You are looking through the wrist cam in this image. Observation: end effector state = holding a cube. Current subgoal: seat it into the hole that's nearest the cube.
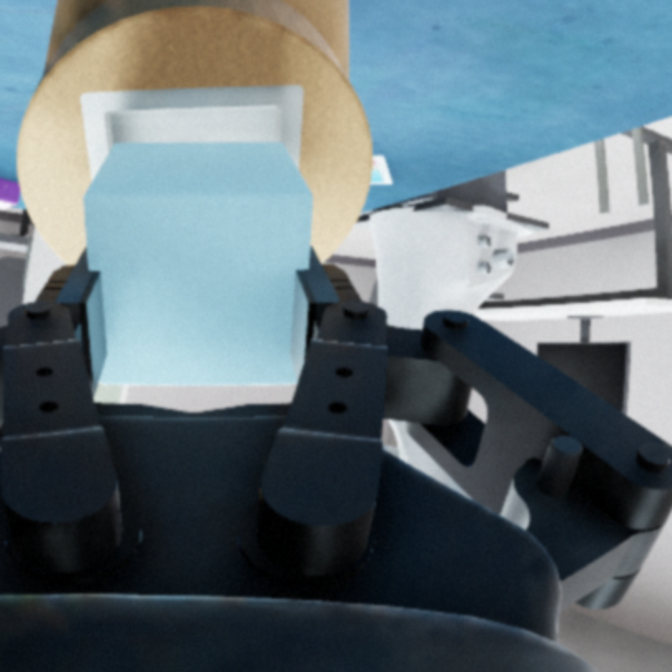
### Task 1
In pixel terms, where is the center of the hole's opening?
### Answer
(195, 182)
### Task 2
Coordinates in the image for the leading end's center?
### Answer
(199, 222)
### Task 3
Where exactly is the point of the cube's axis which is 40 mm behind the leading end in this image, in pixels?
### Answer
(198, 279)
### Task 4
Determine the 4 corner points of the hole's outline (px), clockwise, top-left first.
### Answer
(103, 111), (281, 105), (274, 244), (121, 249)
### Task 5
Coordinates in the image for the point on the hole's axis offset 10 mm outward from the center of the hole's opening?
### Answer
(195, 201)
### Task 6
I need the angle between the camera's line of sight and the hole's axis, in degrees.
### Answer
33°
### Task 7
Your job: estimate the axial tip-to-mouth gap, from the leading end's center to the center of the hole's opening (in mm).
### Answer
8 mm
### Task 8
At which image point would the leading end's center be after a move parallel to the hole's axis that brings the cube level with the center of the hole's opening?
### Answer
(198, 206)
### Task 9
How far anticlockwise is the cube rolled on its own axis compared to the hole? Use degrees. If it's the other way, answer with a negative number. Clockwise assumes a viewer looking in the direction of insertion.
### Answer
-2
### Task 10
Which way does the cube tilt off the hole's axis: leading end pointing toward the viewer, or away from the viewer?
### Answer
Away
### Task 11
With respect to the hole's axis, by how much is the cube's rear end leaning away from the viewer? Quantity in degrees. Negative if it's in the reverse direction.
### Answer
-17
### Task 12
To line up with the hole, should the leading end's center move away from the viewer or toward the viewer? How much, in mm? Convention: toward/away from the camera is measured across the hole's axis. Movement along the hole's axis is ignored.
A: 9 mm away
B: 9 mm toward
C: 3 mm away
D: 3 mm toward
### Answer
B
